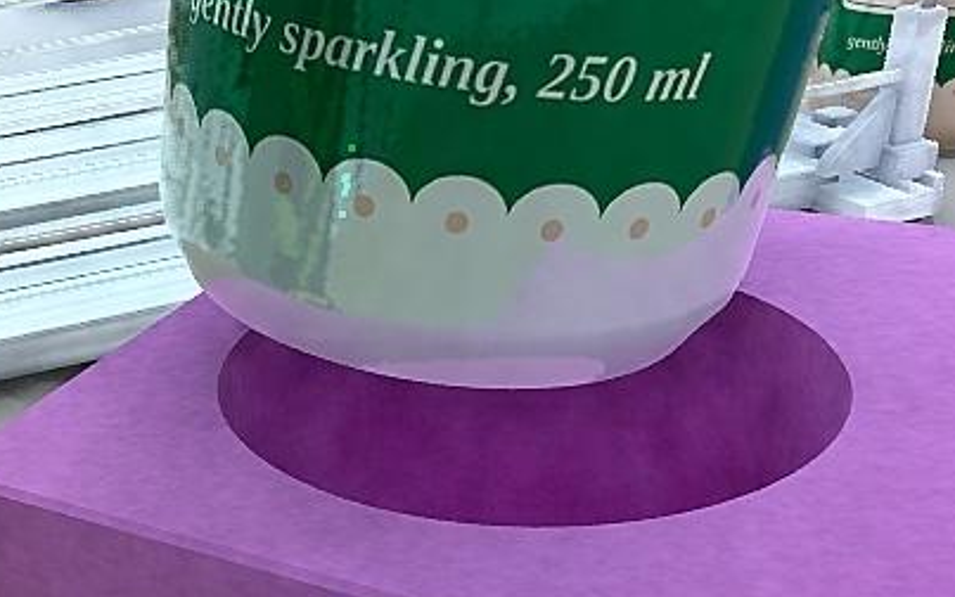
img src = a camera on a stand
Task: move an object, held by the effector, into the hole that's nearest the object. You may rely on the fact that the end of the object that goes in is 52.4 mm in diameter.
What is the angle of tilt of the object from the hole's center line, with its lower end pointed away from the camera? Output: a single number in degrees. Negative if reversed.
1
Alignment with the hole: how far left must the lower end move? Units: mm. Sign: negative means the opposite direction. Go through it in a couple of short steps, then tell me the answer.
Lower end at x=434, y=274, hole at x=518, y=368
Gap along the axis ≈ 6.7 mm
Pushed straight in, it lands at x=433, y=341
Its miss has a component of 85.7 px left
Scale that way ≈ 10.98 px/mm
Offset = 85.7 / 10.98 = 7.8 mm
Final answer: -7.8
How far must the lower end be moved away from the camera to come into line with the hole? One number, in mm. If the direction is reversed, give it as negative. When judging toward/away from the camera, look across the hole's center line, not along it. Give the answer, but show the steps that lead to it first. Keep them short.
Lower end at x=434, y=274, hole at x=518, y=368
Gap along the axis ≈ 6.7 mm
Pushed straight in, it lands at x=433, y=341
Its miss has a component of 27.5 px farther from the camera
Scale that way ≈ 4.55 px/mm
Offset = 27.5 / 4.55 = 6.0 mm
Final answer: -6.0
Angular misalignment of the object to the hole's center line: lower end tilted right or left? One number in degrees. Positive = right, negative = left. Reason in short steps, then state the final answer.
Lower end at x=434, y=274
20 mm back along its center line: x=474, y=56
If it were straight, that would be at x=437, y=53
The difference has a component of 37.8 px right
At about 11.98 px/mm, that's 37.8 / 11.98 = 3.2 mm
Its tail end leans asin(3.2 / 20) = 9° that way, so its lower end points left
Final answer: -9
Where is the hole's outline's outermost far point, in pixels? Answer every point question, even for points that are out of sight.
x=515, y=257
